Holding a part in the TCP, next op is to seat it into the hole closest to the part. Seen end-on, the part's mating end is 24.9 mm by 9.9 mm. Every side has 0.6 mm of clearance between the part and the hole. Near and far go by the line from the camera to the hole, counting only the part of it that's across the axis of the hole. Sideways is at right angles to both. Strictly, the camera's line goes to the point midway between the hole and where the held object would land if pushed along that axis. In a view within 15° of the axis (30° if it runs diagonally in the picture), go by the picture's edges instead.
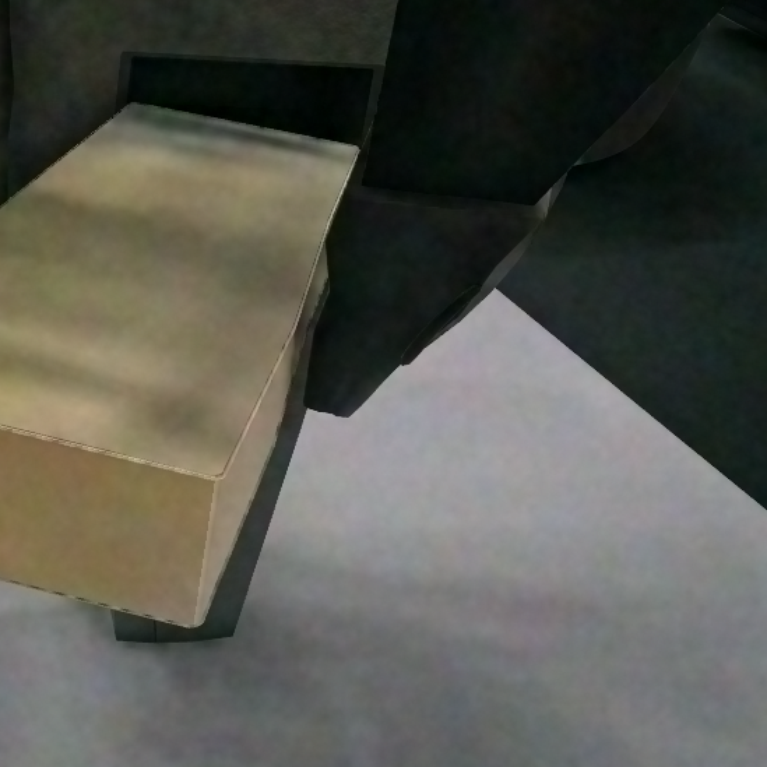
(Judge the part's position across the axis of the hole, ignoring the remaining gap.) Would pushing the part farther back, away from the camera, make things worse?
Yes

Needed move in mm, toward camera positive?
3 mm

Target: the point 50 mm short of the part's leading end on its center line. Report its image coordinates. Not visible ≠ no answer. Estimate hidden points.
[112, 333]

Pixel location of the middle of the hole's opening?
[247, 112]

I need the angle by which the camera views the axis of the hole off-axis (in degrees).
26 degrees

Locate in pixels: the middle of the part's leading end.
[237, 168]

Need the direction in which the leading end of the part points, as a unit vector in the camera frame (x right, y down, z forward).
[0.18, -0.33, 0.93]

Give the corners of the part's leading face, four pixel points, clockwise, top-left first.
[129, 100], [361, 145], [344, 237], [118, 191]

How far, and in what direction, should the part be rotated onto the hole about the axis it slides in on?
2 degrees counterclockwise

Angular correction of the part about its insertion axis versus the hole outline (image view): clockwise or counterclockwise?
counterclockwise

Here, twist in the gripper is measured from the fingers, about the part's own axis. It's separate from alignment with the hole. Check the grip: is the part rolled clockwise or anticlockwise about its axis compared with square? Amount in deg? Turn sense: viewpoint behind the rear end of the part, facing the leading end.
0 degrees

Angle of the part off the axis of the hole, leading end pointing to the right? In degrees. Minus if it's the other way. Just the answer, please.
+15

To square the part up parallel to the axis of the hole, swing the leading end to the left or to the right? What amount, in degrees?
Left, 15 degrees

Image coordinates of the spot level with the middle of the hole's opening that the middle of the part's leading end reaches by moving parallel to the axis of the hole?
[228, 149]

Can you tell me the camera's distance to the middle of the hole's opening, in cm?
17.0 cm

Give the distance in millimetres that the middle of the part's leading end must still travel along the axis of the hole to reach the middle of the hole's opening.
5 mm

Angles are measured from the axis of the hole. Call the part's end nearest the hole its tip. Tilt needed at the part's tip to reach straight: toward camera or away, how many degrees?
Toward, 19°

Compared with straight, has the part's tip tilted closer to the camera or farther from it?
Farther from the camera.

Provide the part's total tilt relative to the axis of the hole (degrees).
24 degrees
